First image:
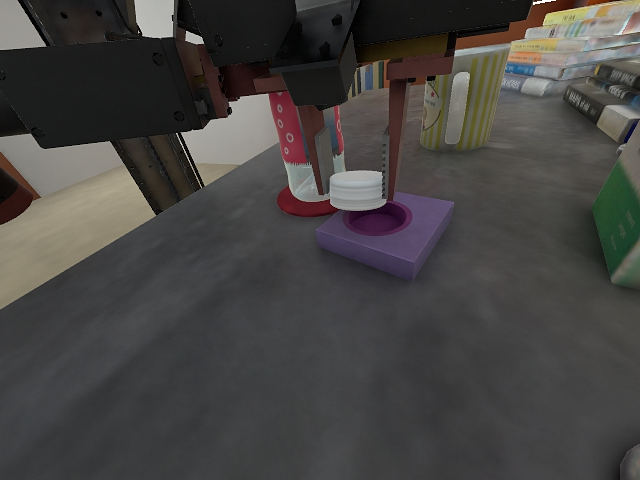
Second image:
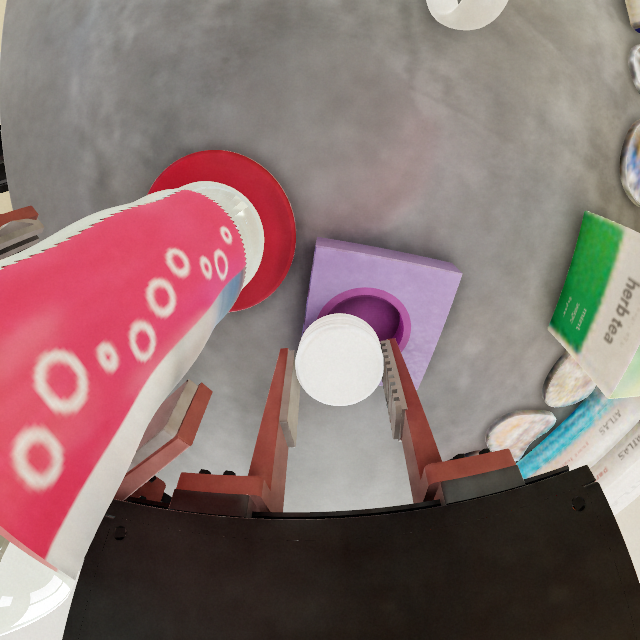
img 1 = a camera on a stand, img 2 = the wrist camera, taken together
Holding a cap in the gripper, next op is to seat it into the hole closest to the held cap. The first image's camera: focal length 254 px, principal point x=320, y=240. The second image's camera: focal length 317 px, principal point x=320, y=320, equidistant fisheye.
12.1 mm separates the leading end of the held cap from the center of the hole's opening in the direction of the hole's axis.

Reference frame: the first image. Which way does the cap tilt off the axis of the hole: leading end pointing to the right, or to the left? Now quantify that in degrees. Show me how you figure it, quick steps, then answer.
Leading end at x=357, y=202
10 mm back along its center line: x=357, y=188
If it were straight, that would be at x=357, y=189
The difference has a component of 0.8 px to the right
At about 1.44 px/mm, that's 0.8 / 1.44 = 0.6 mm
Its rear end leans asin(0.6 / 10) = 3° that way, so its leading end points to the left
Final answer: 3° left
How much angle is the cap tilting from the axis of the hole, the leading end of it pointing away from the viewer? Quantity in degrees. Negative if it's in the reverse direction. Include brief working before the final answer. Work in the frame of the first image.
If it were straight, the cap would be seen about 61° from end-on
It's seen about 73° from end-on
Its rear end leans 73 - 61 = 12° away from the viewer, so its leading end points toward the viewer
Final answer: -12
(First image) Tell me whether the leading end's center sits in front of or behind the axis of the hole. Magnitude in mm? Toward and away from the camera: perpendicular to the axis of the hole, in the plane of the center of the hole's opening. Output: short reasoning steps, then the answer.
The first image: leading end at x=357, y=202, hole at x=376, y=215
The second image: leading end at x=339, y=352, hole at x=363, y=332
Let g be the gap along the axis, d the offset away from the first image's camera, and s the offset to the right in the first image
s ≈ -12.9 mm
In the first image it looks 10.2 mm out along the axis: 0.85 g + 0.53 d + 0.02 s = 10.2
In the second image it looks 7.9 mm out along the axis: 0.53 g - 0.83 d - 0.15 s = 7.9
Solving: g = 12.0 mm, d = 0.5 mm
Final answer: 0.5 mm behind
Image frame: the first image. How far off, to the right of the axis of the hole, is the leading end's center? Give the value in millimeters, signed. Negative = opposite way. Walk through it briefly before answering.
Leading end at x=357, y=202, hole at x=376, y=215
Gap along the axis ≈ 12.1 mm
Pushed straight in, it lands at x=358, y=216
Its miss has a component of 17.7 px to the left
Scale that way ≈ 1.37 px/mm
Offset = 17.7 / 1.37 = 12.9 mm
Final answer: -12.9
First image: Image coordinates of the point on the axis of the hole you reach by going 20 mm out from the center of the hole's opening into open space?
x=376, y=191
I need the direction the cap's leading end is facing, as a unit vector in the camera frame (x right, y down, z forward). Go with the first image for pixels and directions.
[0.06, 0.91, 0.42]
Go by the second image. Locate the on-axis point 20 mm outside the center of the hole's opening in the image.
x=366, y=354
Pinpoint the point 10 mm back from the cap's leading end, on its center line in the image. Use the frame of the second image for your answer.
x=339, y=360
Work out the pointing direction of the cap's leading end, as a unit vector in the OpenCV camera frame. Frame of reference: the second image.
[0.07, -0.29, 0.96]
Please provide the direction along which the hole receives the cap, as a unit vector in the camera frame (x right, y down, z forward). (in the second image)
[0.04, -0.49, 0.87]
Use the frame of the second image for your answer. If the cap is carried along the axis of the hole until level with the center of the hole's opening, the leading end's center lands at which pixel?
x=339, y=338
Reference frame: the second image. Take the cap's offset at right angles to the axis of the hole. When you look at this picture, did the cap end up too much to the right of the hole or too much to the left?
left
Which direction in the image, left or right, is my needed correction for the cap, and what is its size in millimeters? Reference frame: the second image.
Right, 12.7 mm
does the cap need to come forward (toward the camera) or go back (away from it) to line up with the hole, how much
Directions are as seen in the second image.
forward, 2.7 mm
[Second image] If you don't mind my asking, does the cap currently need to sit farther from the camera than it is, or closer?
closer
